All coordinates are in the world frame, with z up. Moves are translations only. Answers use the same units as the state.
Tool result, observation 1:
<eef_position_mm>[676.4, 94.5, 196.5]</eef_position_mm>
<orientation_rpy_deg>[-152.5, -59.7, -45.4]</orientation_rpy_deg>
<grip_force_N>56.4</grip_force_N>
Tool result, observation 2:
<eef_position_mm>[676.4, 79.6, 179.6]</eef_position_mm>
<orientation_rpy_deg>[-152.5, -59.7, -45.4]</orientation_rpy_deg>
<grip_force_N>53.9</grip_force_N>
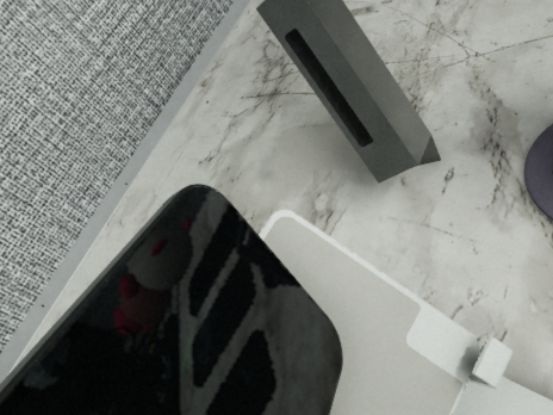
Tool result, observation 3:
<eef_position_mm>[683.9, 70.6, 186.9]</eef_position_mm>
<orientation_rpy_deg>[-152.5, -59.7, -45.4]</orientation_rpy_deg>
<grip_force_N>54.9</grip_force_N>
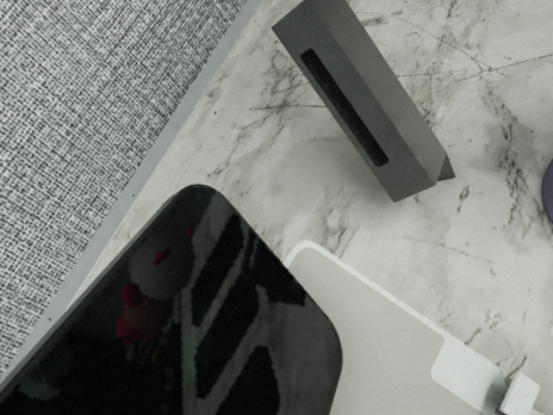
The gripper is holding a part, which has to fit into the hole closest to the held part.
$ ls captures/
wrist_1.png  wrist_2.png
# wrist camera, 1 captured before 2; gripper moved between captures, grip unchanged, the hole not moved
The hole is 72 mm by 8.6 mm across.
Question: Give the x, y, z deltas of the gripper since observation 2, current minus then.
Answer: [7.5, -9.0, 7.3]
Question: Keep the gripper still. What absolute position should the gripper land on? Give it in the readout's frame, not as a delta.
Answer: [683.9, 70.6, 186.9]
